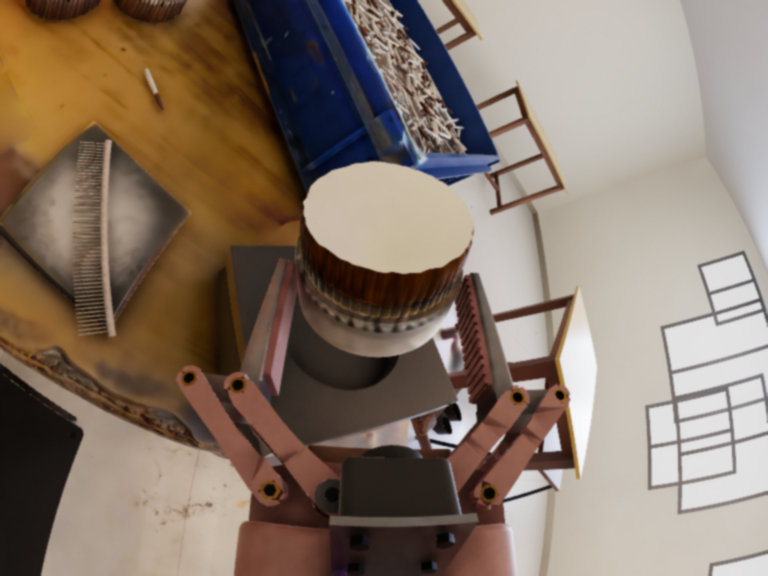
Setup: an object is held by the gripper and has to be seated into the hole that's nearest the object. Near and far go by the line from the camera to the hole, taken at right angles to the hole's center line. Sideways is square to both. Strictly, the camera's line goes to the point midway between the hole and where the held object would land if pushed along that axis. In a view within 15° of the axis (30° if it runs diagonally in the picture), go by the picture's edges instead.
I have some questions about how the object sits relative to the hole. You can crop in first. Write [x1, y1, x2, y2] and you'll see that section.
[170, 120, 510, 460]
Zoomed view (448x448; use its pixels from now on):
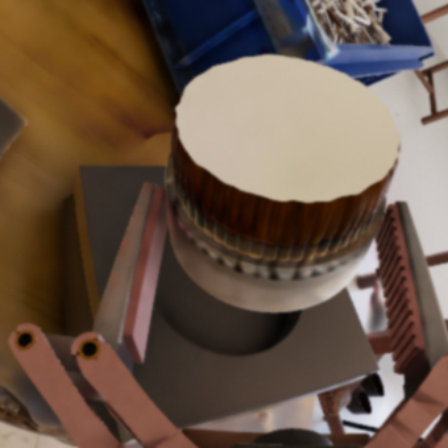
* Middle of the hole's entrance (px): (227,272)
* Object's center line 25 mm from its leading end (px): (276,182)
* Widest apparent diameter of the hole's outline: 174 px
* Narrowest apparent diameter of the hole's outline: 141 px
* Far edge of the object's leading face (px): (312,166)
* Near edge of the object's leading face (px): (214,297)
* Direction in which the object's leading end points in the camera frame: [-0.13, 0.61, 0.78]
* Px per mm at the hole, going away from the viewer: 1.7
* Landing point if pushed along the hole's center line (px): (227,273)

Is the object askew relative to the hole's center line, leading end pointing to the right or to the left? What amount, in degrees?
18° right
